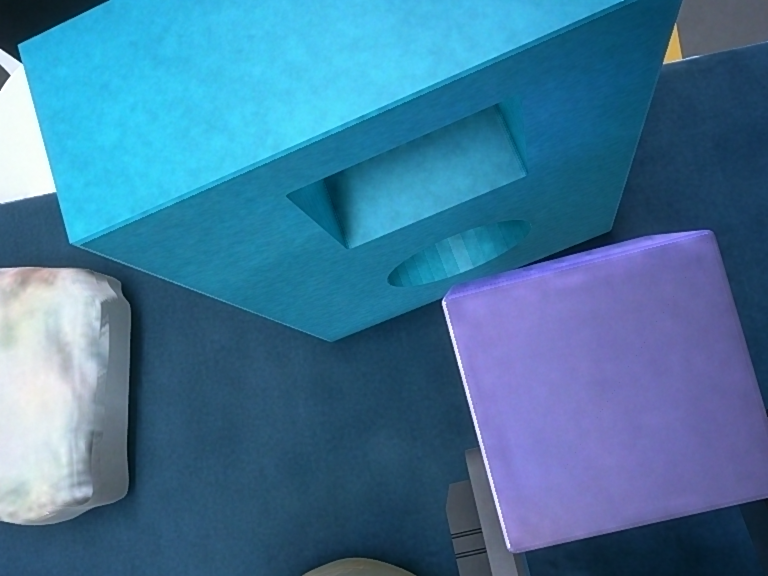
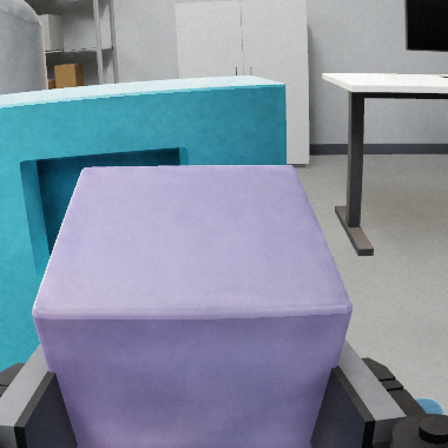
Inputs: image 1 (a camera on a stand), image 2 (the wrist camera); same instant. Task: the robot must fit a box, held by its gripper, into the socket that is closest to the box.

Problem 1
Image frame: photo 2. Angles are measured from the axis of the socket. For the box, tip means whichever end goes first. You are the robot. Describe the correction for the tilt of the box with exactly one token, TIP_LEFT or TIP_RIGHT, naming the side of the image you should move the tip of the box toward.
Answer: TIP_LEFT
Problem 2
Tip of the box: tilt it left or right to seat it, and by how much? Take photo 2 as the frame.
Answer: Left by 7°
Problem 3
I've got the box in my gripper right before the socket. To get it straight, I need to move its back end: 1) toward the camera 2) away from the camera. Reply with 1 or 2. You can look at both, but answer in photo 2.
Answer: 1
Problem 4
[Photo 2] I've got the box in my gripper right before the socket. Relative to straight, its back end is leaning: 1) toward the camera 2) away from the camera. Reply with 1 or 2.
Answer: 2
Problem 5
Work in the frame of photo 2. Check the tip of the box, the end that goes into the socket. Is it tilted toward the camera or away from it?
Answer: Toward the camera
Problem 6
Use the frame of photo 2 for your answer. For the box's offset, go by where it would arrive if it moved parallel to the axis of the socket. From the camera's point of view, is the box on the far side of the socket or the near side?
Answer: The near side
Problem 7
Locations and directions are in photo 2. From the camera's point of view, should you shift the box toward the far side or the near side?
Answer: The far side
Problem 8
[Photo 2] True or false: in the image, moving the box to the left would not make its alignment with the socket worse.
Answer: True
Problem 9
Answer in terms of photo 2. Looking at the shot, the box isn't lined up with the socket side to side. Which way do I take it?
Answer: Left
